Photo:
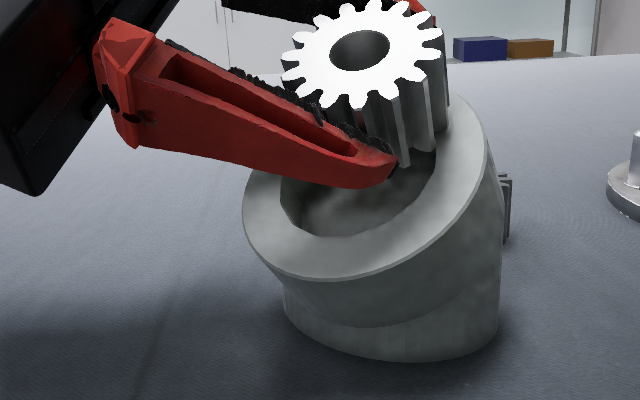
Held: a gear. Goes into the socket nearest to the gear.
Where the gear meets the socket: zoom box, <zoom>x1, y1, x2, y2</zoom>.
<zoom>210, 0, 570, 360</zoom>
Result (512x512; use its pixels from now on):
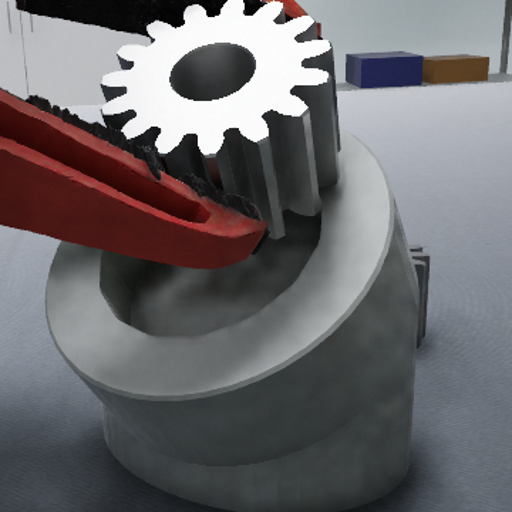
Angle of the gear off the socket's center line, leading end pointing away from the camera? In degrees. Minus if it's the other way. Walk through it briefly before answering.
Leading end at [234, 169]
20 mm back along its center line: [217, 93]
If it were straight, that would be at [198, 93]
The difference has a component of 7.3 px closer to the camera
At about 3.07 px/mm, that's 7.3 / 3.07 = 2.4 mm
Its rear end leans asin(2.4 / 20) = 7° that way, so its leading end points farther from the camera
Answer: +7
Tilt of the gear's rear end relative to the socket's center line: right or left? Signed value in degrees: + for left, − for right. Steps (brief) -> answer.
Leading end at [234, 169]
20 mm back along its center line: [217, 93]
If it were straight, that would be at [198, 93]
The difference has a component of 16.4 px right
At about 5.49 px/mm, that's 16.4 / 5.49 = 3.0 mm
Its rear end leans asin(3.0 / 20) = 9° that way, so its leading end points left
Answer: -9
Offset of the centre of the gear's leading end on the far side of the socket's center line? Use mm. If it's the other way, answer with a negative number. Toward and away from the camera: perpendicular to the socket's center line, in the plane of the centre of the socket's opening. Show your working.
Leading end at [234, 169], socket at [205, 238]
Gap along the axis ≈ 5.5 mm
Pushed straight in, it lands at [243, 188]
Its miss has a component of 27.4 px farther from the camera
Scale that way ≈ 3.26 px/mm
Offset = 27.4 / 3.26 = 8.4 mm
Answer: +8.4
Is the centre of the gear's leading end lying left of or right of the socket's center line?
Right
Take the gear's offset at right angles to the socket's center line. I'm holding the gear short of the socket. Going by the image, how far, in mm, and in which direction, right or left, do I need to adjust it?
11.5 mm, left
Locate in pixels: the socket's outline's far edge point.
[174, 172]
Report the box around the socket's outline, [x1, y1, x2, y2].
[99, 154, 322, 336]
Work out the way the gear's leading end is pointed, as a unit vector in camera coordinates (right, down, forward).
[0.23, 0.58, 0.78]
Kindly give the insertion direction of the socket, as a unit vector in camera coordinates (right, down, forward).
[0.40, 0.61, 0.69]
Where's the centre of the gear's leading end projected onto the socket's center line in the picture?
[195, 220]
